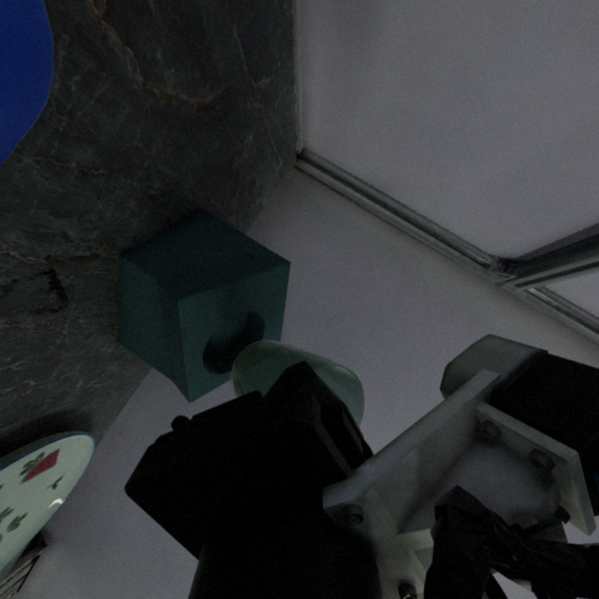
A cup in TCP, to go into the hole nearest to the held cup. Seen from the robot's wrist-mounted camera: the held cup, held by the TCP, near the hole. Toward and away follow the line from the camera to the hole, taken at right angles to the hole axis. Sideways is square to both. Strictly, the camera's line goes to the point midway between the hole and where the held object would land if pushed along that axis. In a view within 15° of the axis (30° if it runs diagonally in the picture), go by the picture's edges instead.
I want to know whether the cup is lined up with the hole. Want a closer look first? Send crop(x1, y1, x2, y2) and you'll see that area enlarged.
crop(140, 280, 310, 450)
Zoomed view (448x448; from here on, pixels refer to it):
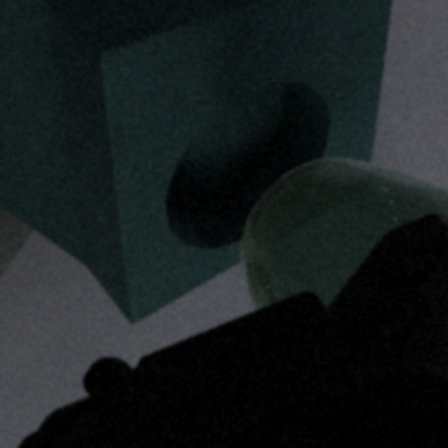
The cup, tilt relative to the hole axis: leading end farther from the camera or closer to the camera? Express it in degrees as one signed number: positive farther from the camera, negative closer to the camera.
26
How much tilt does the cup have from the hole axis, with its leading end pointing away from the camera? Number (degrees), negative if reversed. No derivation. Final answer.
26
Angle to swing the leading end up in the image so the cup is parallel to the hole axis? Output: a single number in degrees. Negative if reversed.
1
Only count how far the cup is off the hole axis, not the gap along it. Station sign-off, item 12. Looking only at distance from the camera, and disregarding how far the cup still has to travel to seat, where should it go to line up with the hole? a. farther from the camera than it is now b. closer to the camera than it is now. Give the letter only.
b
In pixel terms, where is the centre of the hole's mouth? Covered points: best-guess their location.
(254, 167)
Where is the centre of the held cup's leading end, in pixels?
(320, 237)
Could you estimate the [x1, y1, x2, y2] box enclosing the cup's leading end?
[238, 156, 393, 317]
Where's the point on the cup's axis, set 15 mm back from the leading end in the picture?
(339, 254)
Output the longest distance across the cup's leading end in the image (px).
174
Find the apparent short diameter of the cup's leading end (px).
138
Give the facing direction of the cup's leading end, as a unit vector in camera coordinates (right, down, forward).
[-0.53, -0.19, 0.83]
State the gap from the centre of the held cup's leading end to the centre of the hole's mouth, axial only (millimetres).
32
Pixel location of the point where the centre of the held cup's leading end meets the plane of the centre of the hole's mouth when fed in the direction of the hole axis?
(266, 186)
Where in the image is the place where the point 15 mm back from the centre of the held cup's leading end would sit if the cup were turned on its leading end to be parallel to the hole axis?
(348, 263)
